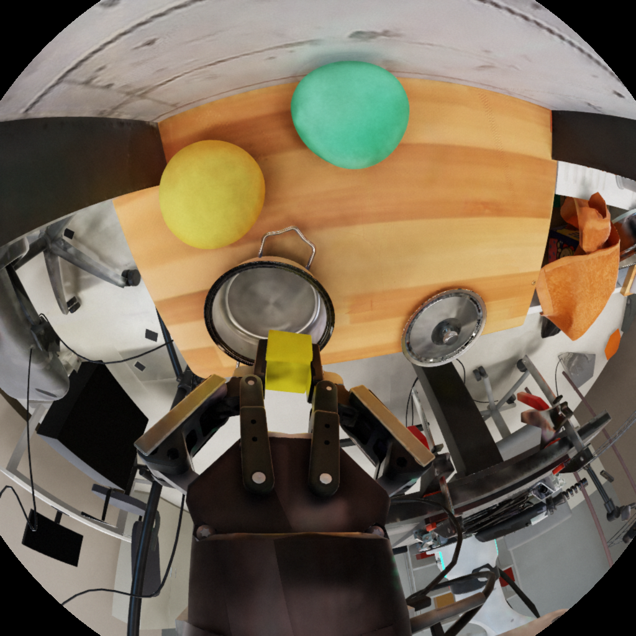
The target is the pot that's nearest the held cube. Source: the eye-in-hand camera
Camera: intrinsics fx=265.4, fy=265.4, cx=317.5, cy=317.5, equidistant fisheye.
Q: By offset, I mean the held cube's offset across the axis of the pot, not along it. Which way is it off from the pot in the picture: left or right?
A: Right
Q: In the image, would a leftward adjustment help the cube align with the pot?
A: Yes
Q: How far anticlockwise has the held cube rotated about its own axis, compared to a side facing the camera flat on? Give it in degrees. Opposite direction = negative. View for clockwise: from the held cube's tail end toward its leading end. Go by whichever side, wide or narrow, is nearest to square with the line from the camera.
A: -7
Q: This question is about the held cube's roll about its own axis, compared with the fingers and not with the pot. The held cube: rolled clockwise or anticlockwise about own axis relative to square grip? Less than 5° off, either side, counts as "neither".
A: neither
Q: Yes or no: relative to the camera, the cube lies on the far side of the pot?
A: Yes
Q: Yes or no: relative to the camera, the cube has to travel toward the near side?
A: Yes
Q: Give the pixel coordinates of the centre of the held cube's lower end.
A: (287, 347)
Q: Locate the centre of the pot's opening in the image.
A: (268, 323)
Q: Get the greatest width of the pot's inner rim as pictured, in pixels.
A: 127
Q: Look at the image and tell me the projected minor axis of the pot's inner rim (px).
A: 103
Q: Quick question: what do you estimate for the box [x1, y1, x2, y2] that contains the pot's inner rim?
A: [206, 264, 332, 367]
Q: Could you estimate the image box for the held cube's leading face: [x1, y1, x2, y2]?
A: [265, 328, 311, 363]
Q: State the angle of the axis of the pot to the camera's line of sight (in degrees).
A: 37
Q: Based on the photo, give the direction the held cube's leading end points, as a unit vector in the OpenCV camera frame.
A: [-0.07, -0.59, 0.80]
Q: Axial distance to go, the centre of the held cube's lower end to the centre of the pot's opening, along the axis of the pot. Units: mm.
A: 19 mm
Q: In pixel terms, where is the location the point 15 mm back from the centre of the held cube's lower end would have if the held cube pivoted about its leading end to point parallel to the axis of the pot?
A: (286, 362)
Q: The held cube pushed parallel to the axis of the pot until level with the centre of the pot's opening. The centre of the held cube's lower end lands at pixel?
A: (287, 331)
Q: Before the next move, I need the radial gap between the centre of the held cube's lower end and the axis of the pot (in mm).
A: 16
